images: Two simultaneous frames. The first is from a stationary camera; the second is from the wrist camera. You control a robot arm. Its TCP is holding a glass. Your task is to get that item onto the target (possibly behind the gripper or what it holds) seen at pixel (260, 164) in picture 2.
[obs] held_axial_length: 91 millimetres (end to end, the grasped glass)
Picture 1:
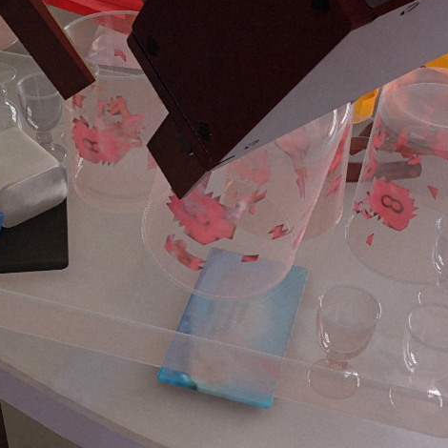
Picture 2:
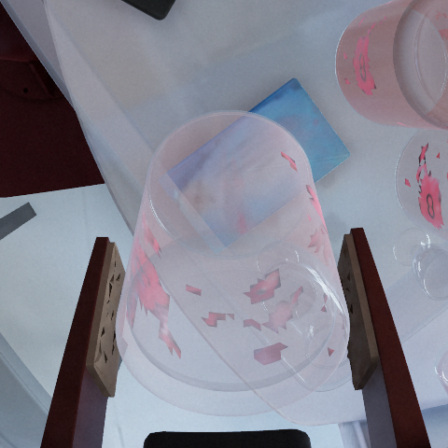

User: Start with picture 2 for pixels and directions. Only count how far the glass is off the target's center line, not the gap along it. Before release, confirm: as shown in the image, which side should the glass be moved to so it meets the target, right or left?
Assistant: Right
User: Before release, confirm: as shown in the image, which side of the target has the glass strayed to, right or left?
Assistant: Left
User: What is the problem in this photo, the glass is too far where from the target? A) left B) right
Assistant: A
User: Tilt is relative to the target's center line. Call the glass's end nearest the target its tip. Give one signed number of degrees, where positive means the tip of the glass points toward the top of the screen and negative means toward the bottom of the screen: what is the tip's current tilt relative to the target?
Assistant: 15
